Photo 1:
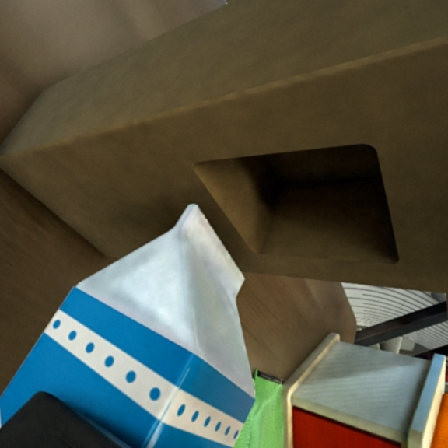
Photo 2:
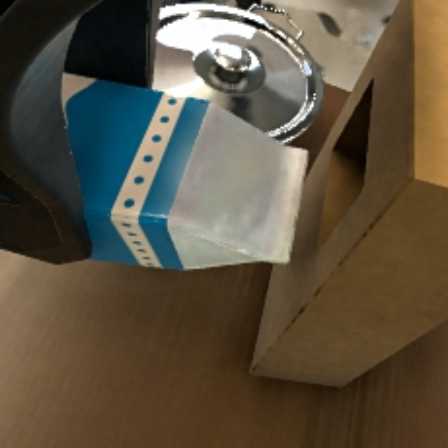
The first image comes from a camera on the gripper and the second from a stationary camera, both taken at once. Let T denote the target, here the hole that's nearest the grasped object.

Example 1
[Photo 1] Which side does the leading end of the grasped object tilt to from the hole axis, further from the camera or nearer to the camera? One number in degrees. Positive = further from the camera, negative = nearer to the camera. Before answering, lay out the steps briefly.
If it were straight, the grasped object would be seen about 64° from end-on
It's seen about 70° from end-on
Its rear end leans 70 - 64 = 6° further from the camera, so its leading end points nearer to the camera
Answer: -6

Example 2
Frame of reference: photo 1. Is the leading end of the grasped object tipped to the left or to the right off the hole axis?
Right

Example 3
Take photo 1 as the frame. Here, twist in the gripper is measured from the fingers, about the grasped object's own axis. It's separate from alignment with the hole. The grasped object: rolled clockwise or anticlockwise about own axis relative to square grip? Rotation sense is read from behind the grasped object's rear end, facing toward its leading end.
Clockwise

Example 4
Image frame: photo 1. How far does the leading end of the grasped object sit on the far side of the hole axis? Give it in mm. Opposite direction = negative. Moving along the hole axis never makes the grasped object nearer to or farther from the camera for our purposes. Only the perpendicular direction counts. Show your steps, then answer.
Photo 1: leading end at (221, 243), hole at (294, 213)
Photo 2: leading end at (300, 203), hole at (344, 165)
Let g be the gap along the axis, d the offset away from photo 1's camera, and s the offset to the right in photo 1
s ≈ -14.4 mm
In photo 1 it looks 12.7 mm out along the axis: 0.83 g + 0.56 d + 0.05 s = 12.7
In photo 2 it looks 15.0 mm across the axis (down is positive): 0.99 d - 0.1 s = 15.0
Solving: g = 6.9 mm, d = 13.7 mm
Answer: 13.7

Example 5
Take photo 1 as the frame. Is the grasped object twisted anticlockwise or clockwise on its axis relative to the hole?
Clockwise
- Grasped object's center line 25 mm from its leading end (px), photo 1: (176, 324)
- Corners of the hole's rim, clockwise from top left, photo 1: (188, 163), (373, 138), (401, 264), (253, 254)
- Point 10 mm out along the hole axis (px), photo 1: (283, 249)
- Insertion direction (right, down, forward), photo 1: [0.40, -0.84, 0.38]
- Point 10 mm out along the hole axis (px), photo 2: (311, 155)
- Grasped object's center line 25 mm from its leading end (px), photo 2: (216, 190)
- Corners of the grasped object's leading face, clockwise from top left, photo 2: (309, 149), (290, 260), (290, 264), (308, 154)
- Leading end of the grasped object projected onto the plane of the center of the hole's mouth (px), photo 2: (322, 209)
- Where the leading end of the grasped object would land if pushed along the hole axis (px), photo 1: (230, 222)

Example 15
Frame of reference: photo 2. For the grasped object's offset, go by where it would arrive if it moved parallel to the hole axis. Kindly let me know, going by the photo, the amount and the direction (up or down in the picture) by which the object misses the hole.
Down, 14.3 mm

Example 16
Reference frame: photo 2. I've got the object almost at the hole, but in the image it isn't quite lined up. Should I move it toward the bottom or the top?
top

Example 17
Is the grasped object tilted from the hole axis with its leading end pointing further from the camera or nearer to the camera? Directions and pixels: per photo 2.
Nearer

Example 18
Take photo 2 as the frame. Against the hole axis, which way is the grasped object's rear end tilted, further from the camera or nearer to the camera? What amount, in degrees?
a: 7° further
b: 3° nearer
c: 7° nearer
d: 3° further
a
